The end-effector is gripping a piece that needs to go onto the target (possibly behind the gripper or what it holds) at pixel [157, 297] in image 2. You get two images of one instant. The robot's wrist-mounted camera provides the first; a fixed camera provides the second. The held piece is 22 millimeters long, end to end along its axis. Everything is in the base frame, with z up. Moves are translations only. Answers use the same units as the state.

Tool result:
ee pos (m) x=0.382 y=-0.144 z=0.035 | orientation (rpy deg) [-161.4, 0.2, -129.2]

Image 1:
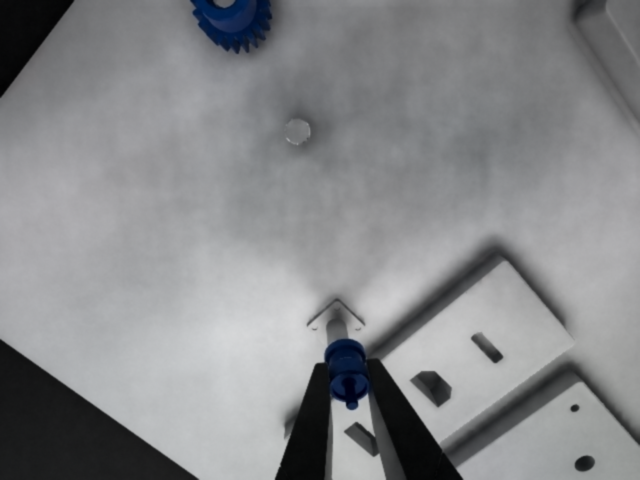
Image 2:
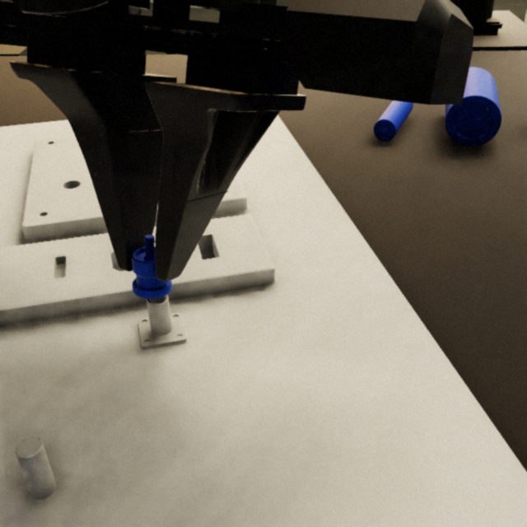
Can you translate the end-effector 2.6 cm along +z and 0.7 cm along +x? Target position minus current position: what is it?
x=0.007 y=0.000 z=0.026
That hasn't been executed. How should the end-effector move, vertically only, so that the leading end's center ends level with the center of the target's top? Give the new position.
x=0.382 y=-0.144 z=0.032
